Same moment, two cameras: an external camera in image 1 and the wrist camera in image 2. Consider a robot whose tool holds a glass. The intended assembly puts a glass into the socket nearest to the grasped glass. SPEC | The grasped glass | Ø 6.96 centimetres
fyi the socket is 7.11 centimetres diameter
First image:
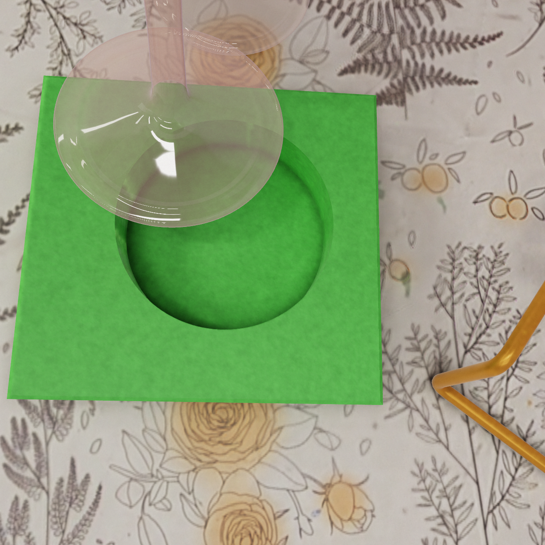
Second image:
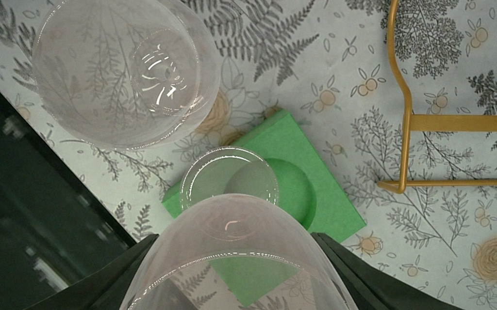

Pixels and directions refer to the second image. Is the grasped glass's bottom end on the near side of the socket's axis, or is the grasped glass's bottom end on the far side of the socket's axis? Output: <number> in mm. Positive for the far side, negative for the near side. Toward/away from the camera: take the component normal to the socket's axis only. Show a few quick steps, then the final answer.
The second image: leading end at (229, 195), socket at (269, 205)
The first image: leading end at (172, 124), socket at (225, 220)
Let g be the gap along the axis, d the offset away from the second image's camera, and s the offset to the right in the second image
s ≈ -26.2 mm
In the second image it looks -16.2 mm out along the axis: 0.32 g + 0.94 d + 0.13 s = -16.2
In the first image it looks 29.9 mm out along the axis: 0.29 g - 0.87 d - 0.41 s = 29.9
Solving: g = 12.5 mm, d = -17.9 mm
Answer: -17.9
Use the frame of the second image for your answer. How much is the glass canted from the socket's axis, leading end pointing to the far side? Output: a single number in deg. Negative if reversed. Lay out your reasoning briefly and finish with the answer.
Leading end at (229, 195)
50 mm back along its center line: (230, 209)
If it were straight, that would be at (231, 219)
The difference has a component of 9.6 px to the near side
At about 1.64 px/mm, that's 9.6 / 1.64 = 5.9 mm
Its back end leans asin(5.9 / 50) = 7° that way, so its leading end points to the far side
Answer: 7
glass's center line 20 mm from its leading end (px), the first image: (169, 84)
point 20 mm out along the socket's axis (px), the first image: (225, 200)
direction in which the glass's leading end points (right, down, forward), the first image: [-0.14, 0.29, 0.95]
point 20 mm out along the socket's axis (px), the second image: (272, 213)
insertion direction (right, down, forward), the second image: [-0.07, -0.18, 0.98]
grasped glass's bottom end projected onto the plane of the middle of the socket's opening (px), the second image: (229, 190)
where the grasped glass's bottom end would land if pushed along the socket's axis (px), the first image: (176, 141)
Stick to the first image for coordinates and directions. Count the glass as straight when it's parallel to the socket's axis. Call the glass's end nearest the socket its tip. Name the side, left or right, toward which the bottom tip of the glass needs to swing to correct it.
right
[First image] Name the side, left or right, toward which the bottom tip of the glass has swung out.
left
